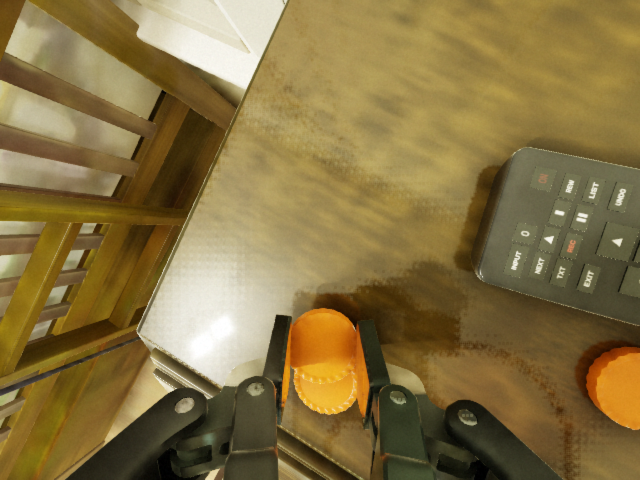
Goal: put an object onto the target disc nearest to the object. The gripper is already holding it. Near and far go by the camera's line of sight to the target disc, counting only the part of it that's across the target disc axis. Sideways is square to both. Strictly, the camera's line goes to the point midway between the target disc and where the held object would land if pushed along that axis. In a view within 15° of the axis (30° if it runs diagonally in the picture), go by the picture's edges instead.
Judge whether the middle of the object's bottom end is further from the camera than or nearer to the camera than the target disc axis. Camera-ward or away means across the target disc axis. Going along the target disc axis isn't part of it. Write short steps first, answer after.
Leading end at [322, 342], target disc at [325, 382]
Gap along the axis ≈ 6.3 mm
Pushed straight on, it lands at [325, 337]
Its miss has a component of 40.2 px nearer to the camera
Scale that way ≈ 2.02 px/mm
Offset = 40.2 / 2.02 = 19.9 mm
Answer: nearer
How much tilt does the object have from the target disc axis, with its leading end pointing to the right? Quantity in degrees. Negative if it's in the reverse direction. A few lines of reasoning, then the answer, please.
Leading end at [322, 342]
10 mm back along its center line: [323, 352]
If it were straight, that would be at [318, 351]
The difference has a component of 4.6 px to the right
At about 2.4 px/mm, that's 4.6 / 2.4 = 1.9 mm
Its rear end leans asin(1.9 / 10) = 11° that way, so its leading end points to the left
Answer: -11
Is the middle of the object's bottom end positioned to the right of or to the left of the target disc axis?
left
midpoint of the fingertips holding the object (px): [323, 336]
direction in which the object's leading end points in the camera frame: [0.00, -0.09, 1.00]
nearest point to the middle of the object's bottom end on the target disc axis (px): [323, 388]
